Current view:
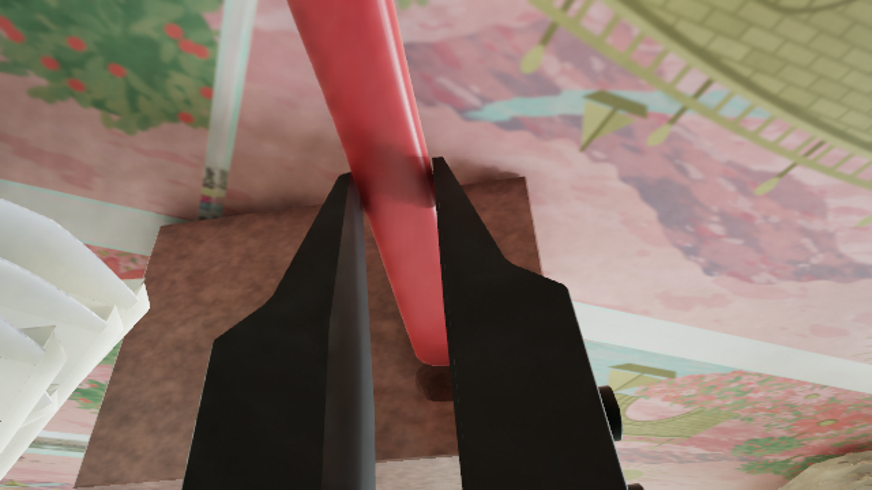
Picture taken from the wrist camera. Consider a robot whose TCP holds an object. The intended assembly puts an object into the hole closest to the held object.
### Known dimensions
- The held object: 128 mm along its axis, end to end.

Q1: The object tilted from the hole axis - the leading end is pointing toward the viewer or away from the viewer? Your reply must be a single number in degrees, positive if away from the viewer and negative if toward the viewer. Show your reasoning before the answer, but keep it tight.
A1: If it were straight, the object would be seen about 26° from end-on
It's seen about 26° from end-on
Its rear end leans 26 - 26 = 0°
Answer: 0
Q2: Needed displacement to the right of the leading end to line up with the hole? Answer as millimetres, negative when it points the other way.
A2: 0.4
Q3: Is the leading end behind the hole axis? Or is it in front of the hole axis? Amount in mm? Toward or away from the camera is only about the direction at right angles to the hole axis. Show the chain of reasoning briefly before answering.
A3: Leading end at (449, 361), hole at (456, 377)
Gap along the axis ≈ 1.5 mm
Pushed straight in, it lands at (450, 364)
Its miss has a component of 15.0 px away from the viewer
Scale that way ≈ 3.86 px/mm
Offset = 15.0 / 3.86 = 3.9 mm
Answer: 3.9 mm behind
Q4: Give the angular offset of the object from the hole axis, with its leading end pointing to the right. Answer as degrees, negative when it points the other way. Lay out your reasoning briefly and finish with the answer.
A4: Leading end at (449, 361)
50 mm back along its center line: (411, 233)
If it were straight, that would be at (407, 234)
The difference has a component of 4.0 px to the right
At about 5.89 px/mm, that's 4.0 / 5.89 = 0.7 mm
Its rear end leans asin(0.7 / 50) = 1° that way, so its leading end points to the left
Answer: -1
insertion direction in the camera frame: [0.16, 0.59, 0.79]
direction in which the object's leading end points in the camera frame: [0.15, 0.60, 0.79]
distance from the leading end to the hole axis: 3.9 mm
